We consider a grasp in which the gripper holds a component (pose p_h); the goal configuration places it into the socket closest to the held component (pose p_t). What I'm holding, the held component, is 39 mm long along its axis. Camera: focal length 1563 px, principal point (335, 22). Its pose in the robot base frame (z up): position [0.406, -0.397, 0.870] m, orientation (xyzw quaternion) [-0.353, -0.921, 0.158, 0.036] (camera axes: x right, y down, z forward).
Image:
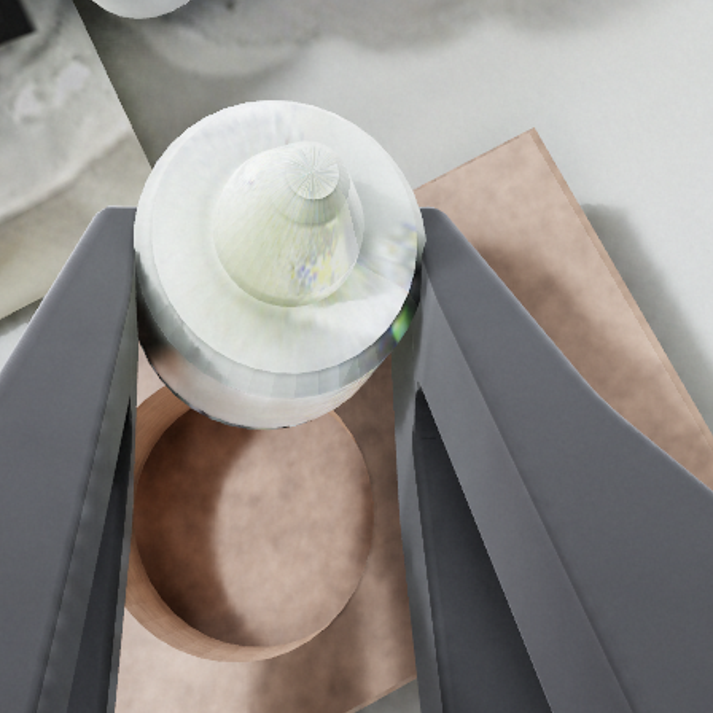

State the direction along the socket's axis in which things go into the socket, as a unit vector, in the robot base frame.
[0.00, 0.00, -1.00]
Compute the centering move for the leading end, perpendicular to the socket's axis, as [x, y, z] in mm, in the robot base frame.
[14.8, 9.7, 0.0]
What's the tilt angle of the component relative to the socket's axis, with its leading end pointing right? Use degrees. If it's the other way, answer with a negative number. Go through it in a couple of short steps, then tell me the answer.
Leading end at (259, 298)
30 mm back along its center line: (288, 203)
If it were straight, that would be at (219, 233)
The difference has a component of 68.4 px right
At about 14.45 px/mm, that's 68.4 / 14.45 = 4.7 mm
Its rear end leans asin(4.7 / 30) = 9° that way, so its leading end points left
Final answer: -9
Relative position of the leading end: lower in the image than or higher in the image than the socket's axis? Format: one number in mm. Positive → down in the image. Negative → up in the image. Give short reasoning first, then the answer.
Leading end at (259, 298), socket at (232, 511)
Gap along the axis ≈ 24.9 mm
Pushed straight in, it lands at (281, 335)
Its miss has a component of 175.7 px up in the image
Scale that way ≈ 10.27 px/mm
Offset = 175.7 / 10.27 = 17.1 mm
Final answer: -17.1
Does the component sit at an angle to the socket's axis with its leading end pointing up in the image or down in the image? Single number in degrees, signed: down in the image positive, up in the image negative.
4
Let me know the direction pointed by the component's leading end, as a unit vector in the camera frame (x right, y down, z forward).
[-0.11, 0.38, 0.92]
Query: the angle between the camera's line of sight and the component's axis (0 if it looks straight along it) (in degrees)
13 deg
